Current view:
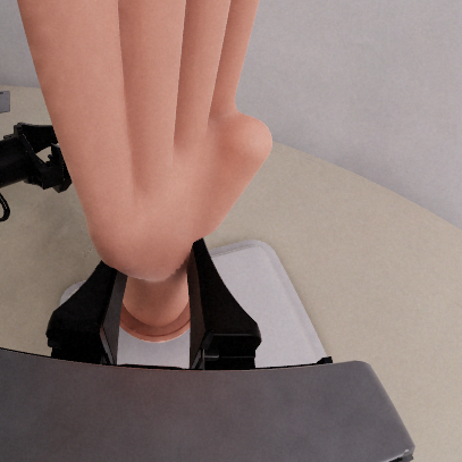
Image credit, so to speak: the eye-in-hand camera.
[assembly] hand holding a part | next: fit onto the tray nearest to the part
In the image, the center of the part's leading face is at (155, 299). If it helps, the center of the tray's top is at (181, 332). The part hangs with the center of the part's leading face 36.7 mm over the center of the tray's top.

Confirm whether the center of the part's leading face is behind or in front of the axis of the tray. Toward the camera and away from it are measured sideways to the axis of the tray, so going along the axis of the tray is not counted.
behind
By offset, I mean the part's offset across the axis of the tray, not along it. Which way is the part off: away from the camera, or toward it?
away
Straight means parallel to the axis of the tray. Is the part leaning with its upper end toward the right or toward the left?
Its upper end is leaning toward the right.
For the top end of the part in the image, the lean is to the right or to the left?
right
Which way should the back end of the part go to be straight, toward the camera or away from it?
Away from the camera, by 17°.
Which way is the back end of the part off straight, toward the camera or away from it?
Toward the camera, by 17°.
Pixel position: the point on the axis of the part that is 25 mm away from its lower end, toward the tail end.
(155, 292)
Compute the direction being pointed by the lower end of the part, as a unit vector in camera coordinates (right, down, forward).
[-0.03, 0.41, 0.91]
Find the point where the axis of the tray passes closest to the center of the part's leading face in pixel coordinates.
(177, 315)
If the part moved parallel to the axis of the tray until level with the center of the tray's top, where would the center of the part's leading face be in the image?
(162, 317)
